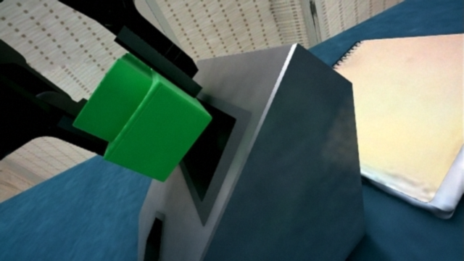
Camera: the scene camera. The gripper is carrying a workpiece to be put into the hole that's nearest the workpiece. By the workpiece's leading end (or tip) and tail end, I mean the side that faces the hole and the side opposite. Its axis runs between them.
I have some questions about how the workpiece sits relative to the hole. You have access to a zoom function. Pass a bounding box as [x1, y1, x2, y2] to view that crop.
[50, 31, 280, 261]
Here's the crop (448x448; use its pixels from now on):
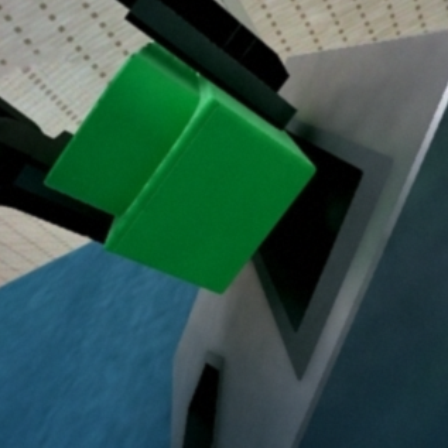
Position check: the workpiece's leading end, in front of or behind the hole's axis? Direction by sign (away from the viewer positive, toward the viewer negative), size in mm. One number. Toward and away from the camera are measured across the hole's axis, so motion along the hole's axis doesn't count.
10
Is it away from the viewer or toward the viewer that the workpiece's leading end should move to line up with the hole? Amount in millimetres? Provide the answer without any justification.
10 mm toward
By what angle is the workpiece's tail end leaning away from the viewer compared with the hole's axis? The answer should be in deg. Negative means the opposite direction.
-6
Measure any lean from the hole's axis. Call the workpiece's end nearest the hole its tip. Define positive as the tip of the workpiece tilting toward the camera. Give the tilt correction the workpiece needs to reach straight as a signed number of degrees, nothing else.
6
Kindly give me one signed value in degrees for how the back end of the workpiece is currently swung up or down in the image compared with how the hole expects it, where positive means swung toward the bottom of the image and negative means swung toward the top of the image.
-13°
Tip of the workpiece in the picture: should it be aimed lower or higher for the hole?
higher
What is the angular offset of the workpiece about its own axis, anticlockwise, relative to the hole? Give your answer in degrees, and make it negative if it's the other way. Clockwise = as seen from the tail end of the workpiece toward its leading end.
-7
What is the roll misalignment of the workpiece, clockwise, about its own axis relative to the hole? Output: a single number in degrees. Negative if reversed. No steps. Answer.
7
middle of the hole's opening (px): [285, 202]
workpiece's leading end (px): [247, 176]
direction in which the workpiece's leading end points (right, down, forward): [0.70, 0.48, 0.53]
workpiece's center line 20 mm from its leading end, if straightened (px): [166, 151]
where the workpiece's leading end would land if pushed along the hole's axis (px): [279, 187]
